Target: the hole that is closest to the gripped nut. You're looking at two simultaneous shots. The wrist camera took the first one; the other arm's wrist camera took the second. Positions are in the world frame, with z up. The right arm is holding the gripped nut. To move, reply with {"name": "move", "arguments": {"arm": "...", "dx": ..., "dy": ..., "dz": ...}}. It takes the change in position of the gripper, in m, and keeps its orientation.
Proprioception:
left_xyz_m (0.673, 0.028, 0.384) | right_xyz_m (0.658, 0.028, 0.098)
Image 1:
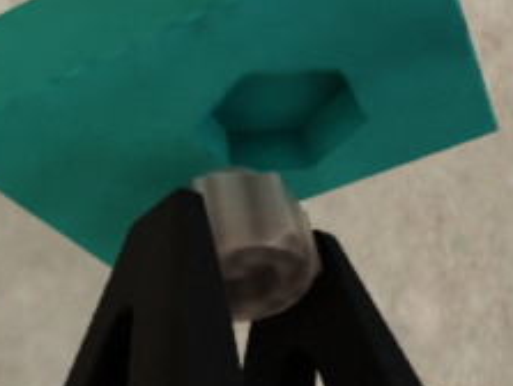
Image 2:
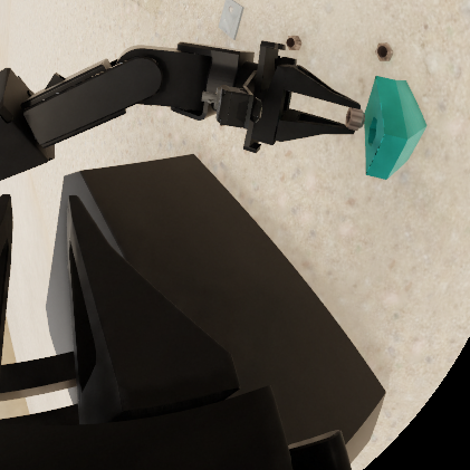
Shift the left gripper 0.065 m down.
{"name": "move", "arguments": {"arm": "left", "dx": 0.000, "dy": 0.000, "dz": -0.065}}
